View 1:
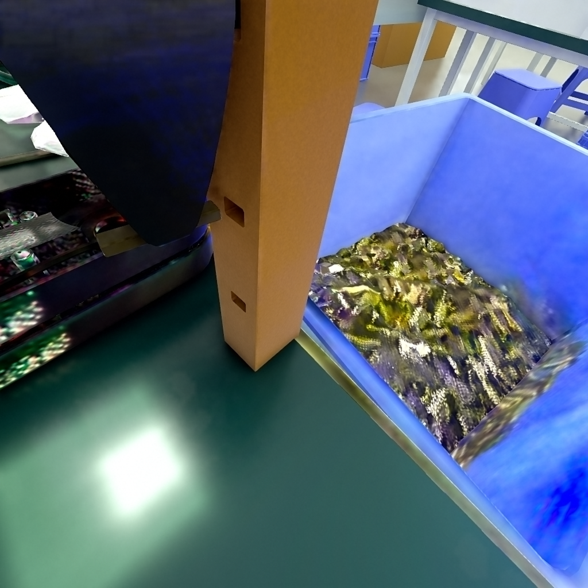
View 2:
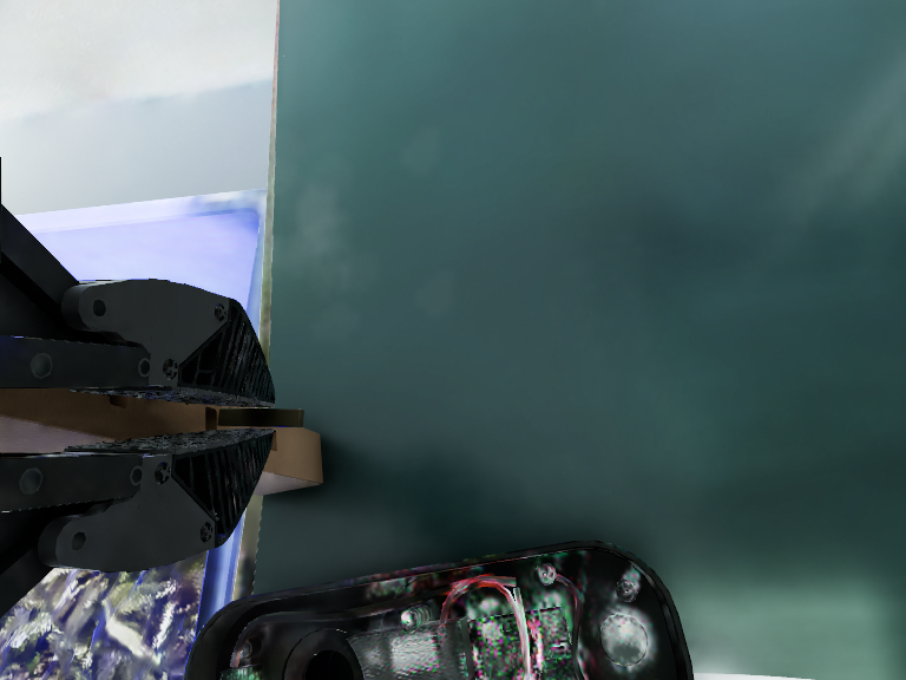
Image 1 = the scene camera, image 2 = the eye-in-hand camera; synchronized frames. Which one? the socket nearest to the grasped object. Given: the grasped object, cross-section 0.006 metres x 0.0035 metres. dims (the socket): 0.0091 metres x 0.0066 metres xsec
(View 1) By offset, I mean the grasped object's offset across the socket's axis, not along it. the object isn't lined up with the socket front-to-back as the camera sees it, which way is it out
forward, toward the camera

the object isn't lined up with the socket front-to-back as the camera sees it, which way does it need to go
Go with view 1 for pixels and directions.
back, away from the camera

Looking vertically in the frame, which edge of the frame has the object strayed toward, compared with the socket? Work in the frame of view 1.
The top edge

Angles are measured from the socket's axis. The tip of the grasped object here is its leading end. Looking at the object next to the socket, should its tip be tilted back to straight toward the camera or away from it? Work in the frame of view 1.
Its tip should be tilted back away from the camera.

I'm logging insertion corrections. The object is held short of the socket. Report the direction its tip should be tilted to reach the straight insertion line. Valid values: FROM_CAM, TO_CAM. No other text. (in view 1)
FROM_CAM

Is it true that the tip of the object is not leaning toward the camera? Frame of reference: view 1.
No

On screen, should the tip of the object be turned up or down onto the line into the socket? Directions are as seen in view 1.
up

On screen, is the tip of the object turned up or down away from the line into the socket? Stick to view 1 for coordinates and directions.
down

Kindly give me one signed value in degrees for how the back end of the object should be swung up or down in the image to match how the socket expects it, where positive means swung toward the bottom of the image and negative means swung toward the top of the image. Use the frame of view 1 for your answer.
+7°
